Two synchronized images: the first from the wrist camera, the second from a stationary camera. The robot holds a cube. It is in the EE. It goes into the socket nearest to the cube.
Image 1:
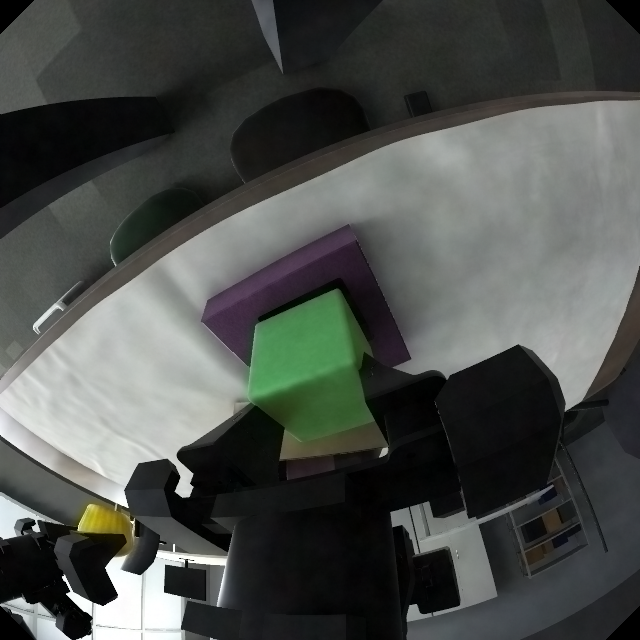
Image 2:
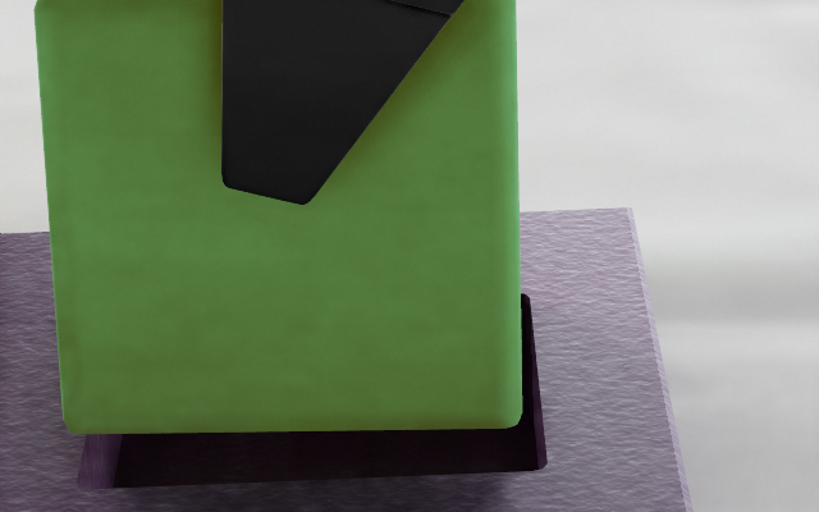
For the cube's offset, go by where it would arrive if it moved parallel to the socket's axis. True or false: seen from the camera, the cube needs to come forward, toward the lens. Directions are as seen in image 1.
True
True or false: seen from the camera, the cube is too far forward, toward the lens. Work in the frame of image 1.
False
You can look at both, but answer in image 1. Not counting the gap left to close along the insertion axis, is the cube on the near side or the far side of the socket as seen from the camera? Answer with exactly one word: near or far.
far
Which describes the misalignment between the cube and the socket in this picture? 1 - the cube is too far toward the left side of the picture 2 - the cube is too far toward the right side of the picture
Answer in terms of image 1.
1
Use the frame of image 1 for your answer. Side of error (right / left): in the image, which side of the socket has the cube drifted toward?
Left
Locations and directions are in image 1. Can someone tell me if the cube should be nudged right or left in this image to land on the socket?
It should be nudged right.
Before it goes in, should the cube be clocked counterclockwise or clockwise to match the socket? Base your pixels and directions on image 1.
counterclockwise
